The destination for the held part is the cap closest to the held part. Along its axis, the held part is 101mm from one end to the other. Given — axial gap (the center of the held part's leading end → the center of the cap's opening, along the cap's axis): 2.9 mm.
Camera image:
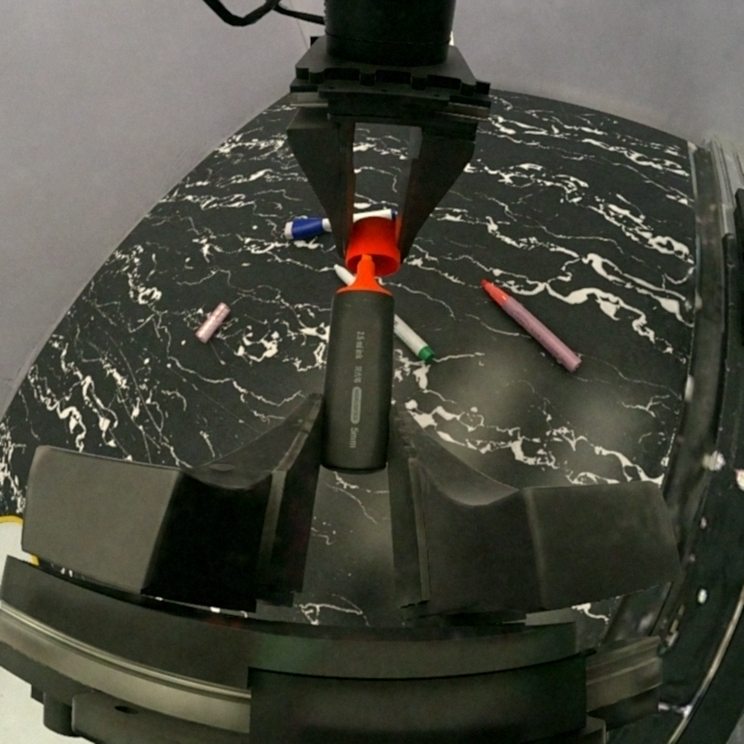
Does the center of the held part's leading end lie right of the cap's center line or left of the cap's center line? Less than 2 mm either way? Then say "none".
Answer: left
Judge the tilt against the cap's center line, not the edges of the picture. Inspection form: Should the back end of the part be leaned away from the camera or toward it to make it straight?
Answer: The back end should be leaned 5° toward the camera.
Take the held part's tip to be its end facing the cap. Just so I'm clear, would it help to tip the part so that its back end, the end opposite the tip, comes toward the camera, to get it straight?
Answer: Yes
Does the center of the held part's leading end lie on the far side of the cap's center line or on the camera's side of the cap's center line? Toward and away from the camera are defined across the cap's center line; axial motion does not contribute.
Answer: camera's side
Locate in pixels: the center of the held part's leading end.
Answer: [367, 254]
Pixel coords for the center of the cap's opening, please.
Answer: [372, 265]
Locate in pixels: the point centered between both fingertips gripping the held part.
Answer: [357, 395]
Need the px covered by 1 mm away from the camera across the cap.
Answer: 1.4
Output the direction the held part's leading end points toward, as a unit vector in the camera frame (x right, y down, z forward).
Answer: [0.05, -0.91, 0.42]
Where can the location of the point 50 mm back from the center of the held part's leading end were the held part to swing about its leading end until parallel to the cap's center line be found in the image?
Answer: [359, 341]
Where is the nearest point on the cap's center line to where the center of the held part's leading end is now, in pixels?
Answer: [372, 269]
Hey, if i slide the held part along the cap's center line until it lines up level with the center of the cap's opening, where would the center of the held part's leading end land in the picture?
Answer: [367, 250]
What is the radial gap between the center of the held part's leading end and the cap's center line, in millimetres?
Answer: 10.6 mm
